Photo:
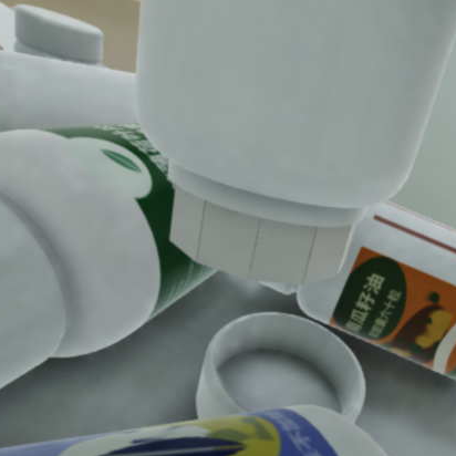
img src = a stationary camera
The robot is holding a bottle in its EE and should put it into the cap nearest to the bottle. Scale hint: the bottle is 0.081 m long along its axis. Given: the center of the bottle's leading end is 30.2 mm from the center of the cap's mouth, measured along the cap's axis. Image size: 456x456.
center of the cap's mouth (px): (291, 362)
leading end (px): (262, 242)
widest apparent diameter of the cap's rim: 148 px
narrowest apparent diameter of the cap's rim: 106 px
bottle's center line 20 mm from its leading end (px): (282, 141)
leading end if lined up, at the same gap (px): (331, 259)
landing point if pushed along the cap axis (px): (229, 353)

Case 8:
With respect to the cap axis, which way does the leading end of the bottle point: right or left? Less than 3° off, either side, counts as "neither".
right

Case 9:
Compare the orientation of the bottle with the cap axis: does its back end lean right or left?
left

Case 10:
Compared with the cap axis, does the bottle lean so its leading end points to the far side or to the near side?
near side

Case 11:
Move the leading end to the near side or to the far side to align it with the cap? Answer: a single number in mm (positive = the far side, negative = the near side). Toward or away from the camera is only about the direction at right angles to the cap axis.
2.8

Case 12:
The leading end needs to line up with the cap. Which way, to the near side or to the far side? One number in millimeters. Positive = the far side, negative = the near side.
2.8
